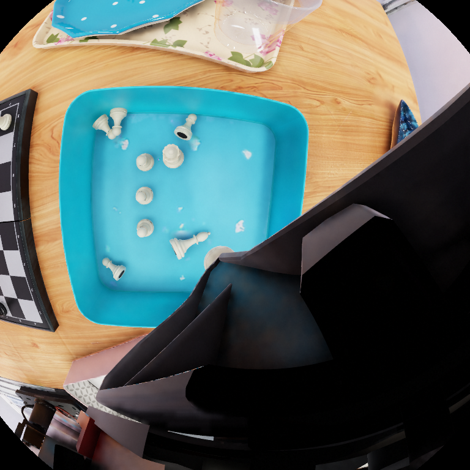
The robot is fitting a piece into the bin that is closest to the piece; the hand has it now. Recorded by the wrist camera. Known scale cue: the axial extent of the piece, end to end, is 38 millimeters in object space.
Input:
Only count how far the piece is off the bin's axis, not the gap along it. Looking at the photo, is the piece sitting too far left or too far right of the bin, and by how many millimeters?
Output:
Too far right, 16.9 mm
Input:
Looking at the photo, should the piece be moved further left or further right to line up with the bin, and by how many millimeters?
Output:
Further left, 16.9 mm
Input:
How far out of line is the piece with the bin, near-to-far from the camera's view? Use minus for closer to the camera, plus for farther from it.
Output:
+27.6 mm
